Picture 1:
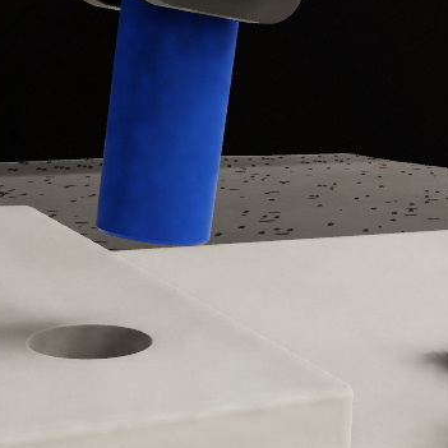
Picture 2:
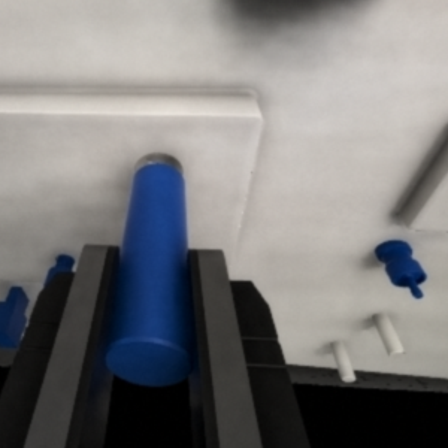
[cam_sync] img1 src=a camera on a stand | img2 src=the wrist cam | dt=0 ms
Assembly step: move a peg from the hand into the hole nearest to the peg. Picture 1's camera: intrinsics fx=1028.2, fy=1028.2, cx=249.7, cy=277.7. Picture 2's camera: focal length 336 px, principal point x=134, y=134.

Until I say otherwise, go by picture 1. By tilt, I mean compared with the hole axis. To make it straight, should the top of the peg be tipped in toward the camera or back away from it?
It should be tipped 2 degrees in toward the camera.
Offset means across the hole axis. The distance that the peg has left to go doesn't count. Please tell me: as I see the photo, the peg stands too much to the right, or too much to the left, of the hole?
Too much to the right
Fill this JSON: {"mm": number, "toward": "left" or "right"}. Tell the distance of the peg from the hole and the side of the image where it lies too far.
{"mm": 8.4, "toward": "right"}
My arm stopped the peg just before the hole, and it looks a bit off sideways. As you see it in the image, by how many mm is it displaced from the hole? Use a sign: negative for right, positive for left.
-8.4 mm
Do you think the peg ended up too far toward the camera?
No
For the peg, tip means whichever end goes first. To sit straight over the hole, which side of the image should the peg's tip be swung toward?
Right
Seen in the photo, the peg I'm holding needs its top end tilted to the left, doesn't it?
Yes
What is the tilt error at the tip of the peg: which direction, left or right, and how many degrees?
Left, 6°
